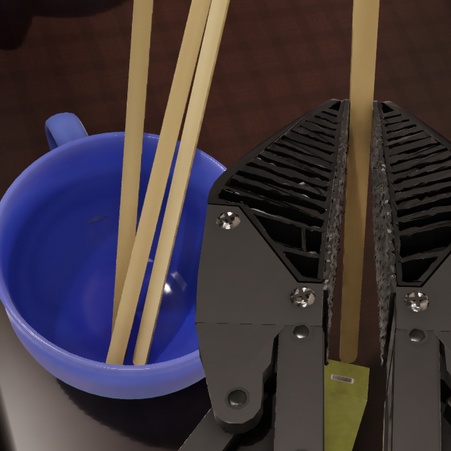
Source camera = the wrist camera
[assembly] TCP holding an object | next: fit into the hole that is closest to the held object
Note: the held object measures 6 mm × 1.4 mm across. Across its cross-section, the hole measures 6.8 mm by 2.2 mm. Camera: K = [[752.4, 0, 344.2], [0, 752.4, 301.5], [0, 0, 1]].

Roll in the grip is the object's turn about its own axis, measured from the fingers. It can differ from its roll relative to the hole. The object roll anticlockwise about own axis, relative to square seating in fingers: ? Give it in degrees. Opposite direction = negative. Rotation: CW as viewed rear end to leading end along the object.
9.7
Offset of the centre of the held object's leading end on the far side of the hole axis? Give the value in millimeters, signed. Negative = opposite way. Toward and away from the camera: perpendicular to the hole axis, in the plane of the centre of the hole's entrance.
-0.3
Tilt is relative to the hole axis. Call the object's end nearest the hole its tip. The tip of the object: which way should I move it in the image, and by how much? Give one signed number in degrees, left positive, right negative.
8.4°
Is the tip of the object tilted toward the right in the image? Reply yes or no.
yes
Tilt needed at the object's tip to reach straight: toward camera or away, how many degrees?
Toward, 9.7°
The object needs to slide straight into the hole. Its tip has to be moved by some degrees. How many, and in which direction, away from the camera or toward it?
9.7 degrees, toward the camera.
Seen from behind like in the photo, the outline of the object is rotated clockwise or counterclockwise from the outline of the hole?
counterclockwise
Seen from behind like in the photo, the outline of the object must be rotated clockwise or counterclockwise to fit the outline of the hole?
clockwise
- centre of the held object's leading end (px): (348, 361)
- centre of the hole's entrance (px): (342, 378)
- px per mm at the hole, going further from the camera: 1.9
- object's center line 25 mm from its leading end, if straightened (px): (364, 301)
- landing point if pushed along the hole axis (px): (343, 379)
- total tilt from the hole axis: 12.8 degrees
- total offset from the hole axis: 0.5 mm
